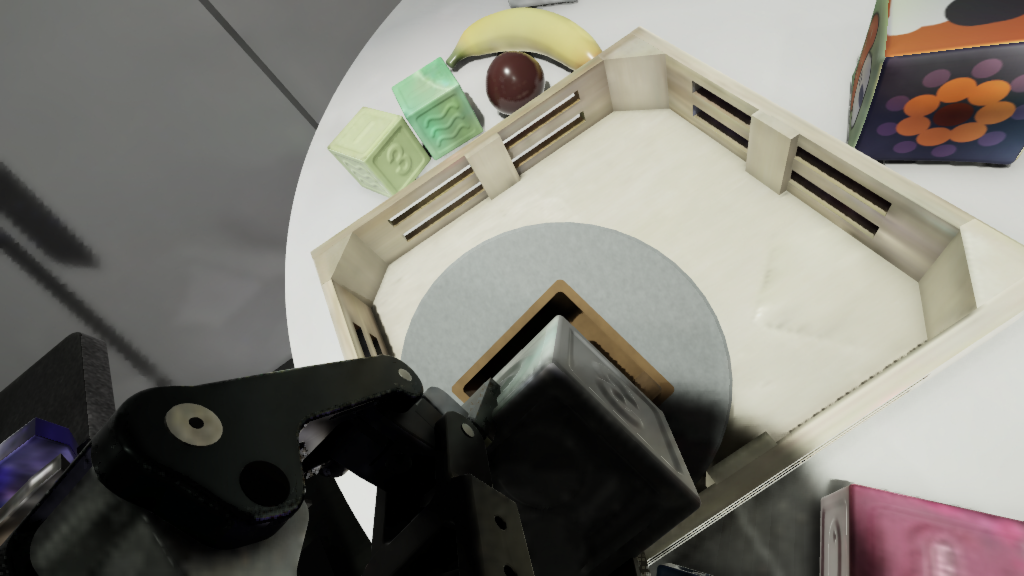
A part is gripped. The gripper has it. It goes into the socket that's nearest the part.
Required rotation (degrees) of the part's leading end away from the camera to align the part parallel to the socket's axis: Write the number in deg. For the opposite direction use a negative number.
2
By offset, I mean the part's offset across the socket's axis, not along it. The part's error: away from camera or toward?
Away from the camera.
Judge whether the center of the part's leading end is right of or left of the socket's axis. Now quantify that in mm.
0.4 mm left
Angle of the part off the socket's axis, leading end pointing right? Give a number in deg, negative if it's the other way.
2
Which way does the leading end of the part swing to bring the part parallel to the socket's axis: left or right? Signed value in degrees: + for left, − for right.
2
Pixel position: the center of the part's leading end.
(559, 411)
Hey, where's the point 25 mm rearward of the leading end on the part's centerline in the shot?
(557, 444)
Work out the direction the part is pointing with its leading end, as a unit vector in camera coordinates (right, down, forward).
[0.13, -0.17, 0.98]
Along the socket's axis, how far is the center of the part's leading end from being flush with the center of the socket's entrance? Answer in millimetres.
10.2 mm
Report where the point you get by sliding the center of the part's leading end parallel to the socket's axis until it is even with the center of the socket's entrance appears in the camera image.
(559, 401)
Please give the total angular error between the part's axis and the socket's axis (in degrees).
3
